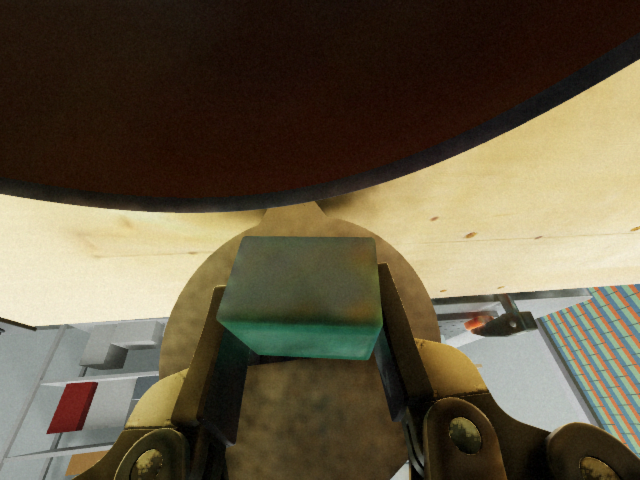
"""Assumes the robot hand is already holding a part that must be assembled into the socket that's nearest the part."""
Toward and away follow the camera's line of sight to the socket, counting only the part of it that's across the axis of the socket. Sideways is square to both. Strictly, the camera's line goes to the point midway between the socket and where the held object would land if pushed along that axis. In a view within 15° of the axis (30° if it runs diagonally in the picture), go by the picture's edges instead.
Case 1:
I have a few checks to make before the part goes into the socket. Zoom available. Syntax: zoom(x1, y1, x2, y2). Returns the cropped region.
zoom(180, 180, 480, 480)
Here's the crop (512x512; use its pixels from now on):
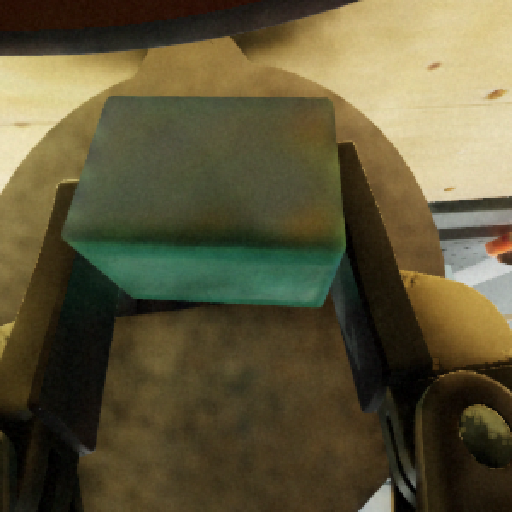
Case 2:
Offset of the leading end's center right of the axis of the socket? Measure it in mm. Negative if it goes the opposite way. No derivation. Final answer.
5.7
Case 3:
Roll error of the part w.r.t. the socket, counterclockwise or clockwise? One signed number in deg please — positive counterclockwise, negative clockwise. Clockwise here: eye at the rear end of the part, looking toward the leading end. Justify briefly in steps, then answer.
Across its leading end, its midline runs from (142, 238) to (319, 245)
Matched to the socket, that would run from (140, 253) to (317, 230)
So it's rolled about 10° clockwise
Answer: -10
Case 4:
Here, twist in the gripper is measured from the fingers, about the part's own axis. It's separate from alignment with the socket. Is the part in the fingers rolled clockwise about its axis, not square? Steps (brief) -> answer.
Across its leading end, its midline runs from (142, 238) to (319, 245)
Square in the fingers, that would run from (140, 251) to (318, 231)
So it's rolled about 9° clockwise
Answer: Yes
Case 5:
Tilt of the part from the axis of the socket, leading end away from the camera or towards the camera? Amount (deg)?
4° towards
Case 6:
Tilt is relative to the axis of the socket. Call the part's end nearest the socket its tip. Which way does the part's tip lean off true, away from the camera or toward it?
Toward
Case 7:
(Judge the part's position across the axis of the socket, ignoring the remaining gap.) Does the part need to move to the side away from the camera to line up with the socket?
Yes
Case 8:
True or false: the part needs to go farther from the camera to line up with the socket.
True
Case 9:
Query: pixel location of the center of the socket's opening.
(203, 240)
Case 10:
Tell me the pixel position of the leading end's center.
(229, 241)
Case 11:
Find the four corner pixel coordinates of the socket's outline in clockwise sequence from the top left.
(118, 194), (280, 174), (301, 294), (111, 318)
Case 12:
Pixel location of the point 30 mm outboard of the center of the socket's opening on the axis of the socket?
(183, 197)
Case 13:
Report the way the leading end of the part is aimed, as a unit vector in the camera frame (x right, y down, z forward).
[0.06, 0.61, 0.79]
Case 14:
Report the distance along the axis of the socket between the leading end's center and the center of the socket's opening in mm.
10.7 mm
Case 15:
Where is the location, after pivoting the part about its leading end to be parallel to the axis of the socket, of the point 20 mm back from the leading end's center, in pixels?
(222, 212)
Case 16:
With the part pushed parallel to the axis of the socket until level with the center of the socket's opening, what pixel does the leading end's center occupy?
(232, 253)
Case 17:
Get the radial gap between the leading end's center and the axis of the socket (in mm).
8.1
